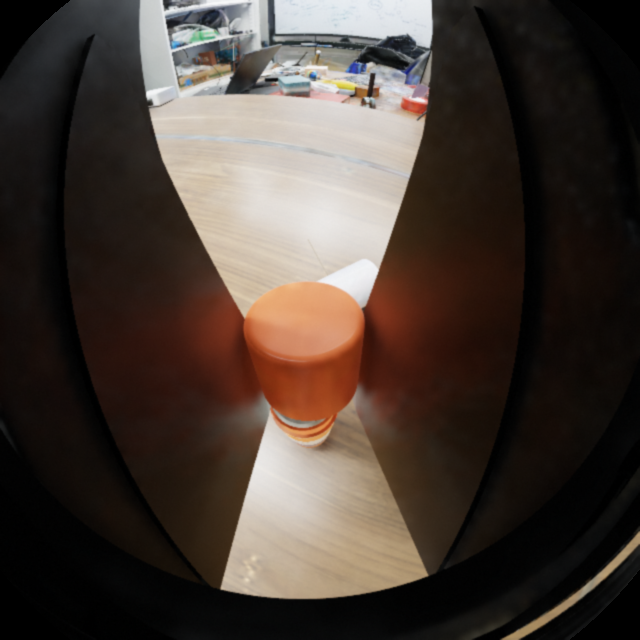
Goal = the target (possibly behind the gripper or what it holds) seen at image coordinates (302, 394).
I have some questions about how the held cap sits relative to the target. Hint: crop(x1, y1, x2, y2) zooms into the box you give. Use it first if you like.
crop(200, 270, 400, 470)
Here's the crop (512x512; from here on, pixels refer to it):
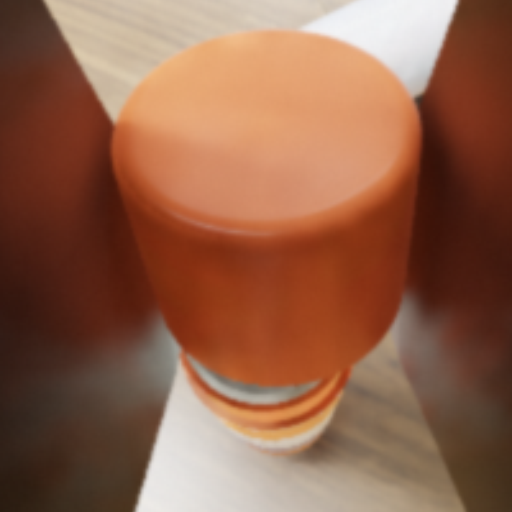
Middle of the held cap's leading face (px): [280, 275]
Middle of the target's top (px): [262, 318]
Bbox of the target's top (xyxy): [178, 238, 347, 401]
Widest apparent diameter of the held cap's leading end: 247 px
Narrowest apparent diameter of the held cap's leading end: 202 px
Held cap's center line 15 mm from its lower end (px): [270, 185]
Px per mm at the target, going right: 7.5
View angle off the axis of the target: 14 degrees
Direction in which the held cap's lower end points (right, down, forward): [0.03, 0.72, 0.69]
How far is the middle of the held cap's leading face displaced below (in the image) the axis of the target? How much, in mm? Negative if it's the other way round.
0
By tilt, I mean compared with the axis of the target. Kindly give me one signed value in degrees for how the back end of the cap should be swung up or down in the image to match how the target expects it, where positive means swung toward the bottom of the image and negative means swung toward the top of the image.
+17°
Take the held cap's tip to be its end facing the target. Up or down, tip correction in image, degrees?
Up 17°
